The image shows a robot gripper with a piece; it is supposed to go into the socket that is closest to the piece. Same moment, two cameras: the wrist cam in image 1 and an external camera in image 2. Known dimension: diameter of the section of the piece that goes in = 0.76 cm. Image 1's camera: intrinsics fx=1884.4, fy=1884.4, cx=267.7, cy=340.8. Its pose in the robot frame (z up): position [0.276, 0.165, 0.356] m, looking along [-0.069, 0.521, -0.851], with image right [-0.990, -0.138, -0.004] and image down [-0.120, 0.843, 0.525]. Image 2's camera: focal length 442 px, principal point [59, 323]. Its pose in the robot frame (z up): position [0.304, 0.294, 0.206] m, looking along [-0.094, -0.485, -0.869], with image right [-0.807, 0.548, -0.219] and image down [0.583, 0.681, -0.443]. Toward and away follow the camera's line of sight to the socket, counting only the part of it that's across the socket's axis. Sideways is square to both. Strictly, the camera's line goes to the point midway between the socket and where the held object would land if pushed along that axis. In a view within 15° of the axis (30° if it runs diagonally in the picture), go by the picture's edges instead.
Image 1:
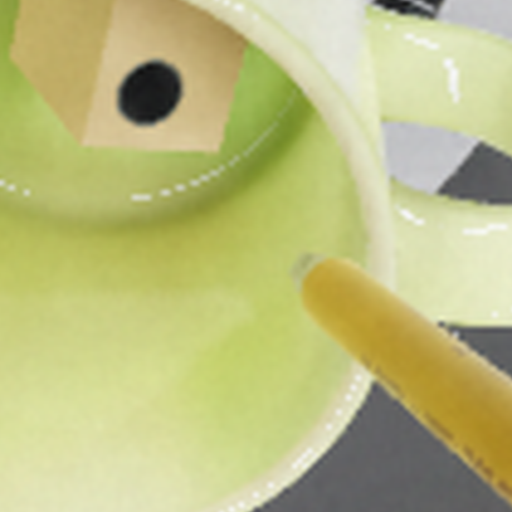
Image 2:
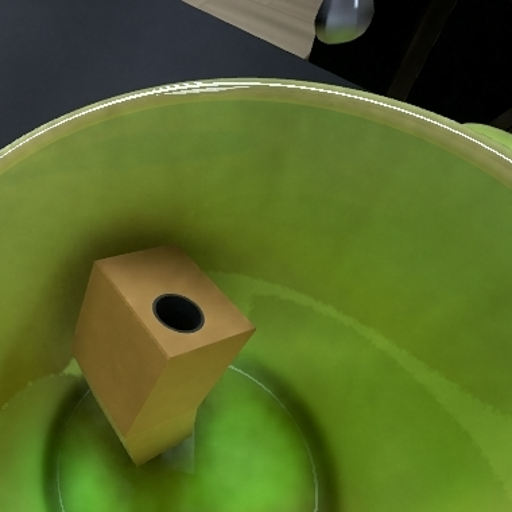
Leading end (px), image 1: [307, 270]
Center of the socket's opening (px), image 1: [150, 93]
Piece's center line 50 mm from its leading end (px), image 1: [453, 390]
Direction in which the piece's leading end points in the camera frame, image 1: [-0.23, -0.24, 0.94]
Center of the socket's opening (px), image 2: [178, 312]
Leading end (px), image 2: [339, 40]
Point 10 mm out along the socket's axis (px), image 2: [200, 271]
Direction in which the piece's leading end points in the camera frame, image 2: [0.22, 0.74, 0.63]
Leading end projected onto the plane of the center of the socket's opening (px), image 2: [187, 315]
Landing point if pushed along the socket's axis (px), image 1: [157, 101]
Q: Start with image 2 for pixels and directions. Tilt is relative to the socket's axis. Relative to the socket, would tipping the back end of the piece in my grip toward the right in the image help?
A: Yes
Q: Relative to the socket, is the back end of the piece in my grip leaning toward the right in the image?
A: No
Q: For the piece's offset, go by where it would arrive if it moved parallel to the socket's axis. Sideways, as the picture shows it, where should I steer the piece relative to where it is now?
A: Further left
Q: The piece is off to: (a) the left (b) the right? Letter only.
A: b
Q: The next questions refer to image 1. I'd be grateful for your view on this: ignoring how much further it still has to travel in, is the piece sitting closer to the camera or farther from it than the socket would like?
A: farther
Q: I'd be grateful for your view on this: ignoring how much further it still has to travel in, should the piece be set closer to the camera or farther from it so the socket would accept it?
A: closer
